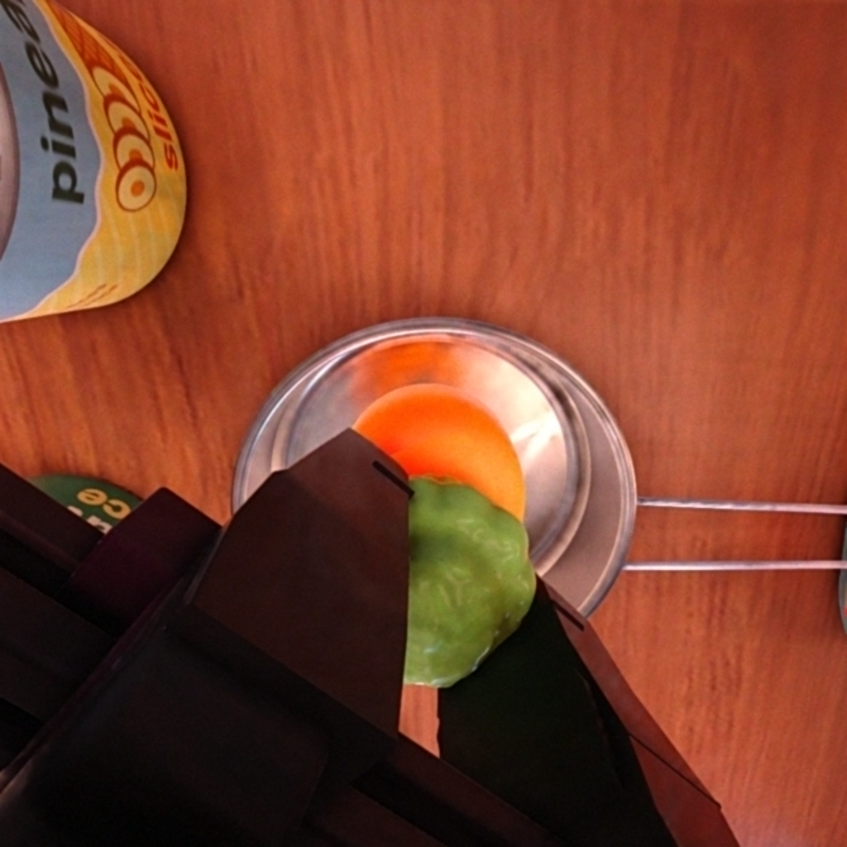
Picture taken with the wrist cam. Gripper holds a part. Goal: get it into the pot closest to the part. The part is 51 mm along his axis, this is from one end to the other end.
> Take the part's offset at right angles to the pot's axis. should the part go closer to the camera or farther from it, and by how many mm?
farther from the camera, 17.4 mm

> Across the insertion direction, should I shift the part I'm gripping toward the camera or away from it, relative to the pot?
I should shift it away from the camera.

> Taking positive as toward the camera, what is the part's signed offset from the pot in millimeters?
+17.4 mm
